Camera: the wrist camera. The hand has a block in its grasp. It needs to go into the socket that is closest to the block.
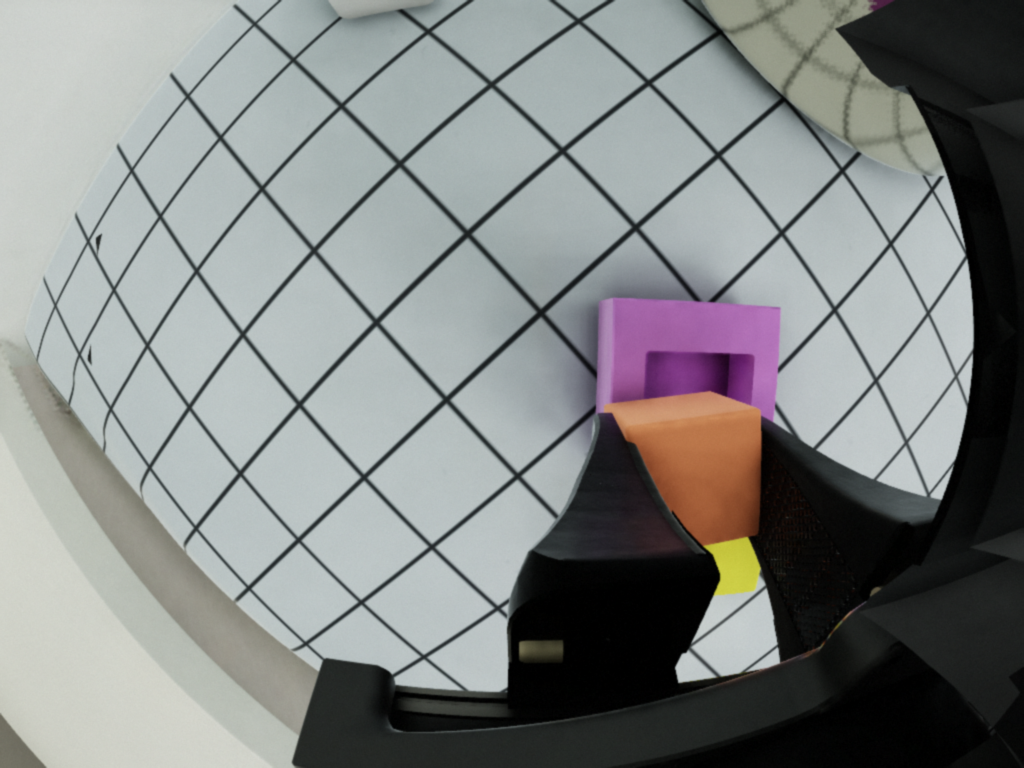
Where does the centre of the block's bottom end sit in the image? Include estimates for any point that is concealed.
(662, 451)

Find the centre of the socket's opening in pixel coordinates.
(699, 409)

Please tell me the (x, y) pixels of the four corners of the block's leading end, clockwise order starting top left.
(602, 403), (711, 390), (714, 494), (610, 510)

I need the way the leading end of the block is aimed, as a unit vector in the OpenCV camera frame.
[0.03, -0.11, 0.99]

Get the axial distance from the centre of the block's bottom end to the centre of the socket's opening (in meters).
0.001

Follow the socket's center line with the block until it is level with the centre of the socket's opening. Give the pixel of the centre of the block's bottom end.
(661, 450)

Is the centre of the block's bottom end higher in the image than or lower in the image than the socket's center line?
Lower

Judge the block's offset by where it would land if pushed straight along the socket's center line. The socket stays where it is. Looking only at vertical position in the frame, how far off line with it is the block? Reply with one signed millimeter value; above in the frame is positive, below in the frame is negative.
-13 mm

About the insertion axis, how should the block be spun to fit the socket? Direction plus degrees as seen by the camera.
CW 7°

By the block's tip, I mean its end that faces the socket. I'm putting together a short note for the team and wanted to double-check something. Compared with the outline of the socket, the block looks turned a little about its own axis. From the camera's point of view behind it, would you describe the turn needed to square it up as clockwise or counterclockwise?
Clockwise

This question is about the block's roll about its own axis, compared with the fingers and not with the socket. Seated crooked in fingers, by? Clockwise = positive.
-6°

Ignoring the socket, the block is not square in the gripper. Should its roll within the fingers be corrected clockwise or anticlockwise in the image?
Clockwise

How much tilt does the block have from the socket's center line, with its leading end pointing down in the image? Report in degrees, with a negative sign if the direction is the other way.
+1
